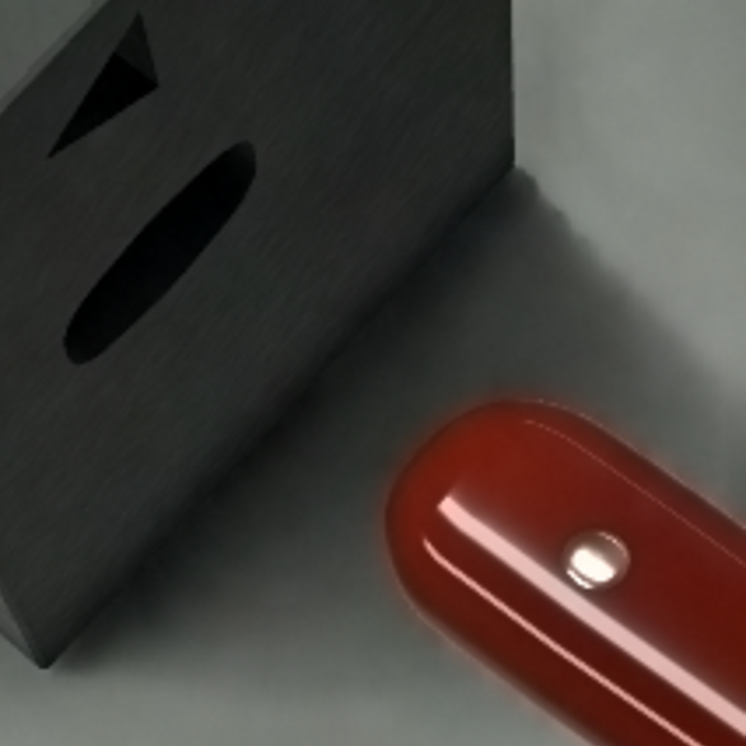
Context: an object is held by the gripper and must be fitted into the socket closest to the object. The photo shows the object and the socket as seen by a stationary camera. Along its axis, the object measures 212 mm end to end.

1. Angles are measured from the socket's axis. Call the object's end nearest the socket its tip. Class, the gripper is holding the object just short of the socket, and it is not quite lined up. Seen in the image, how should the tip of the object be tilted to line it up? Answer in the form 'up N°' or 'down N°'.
up 2°
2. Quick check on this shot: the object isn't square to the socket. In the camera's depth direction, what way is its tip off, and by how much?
Away from the camera, 9°
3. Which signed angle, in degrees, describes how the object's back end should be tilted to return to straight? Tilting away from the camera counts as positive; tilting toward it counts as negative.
+9°
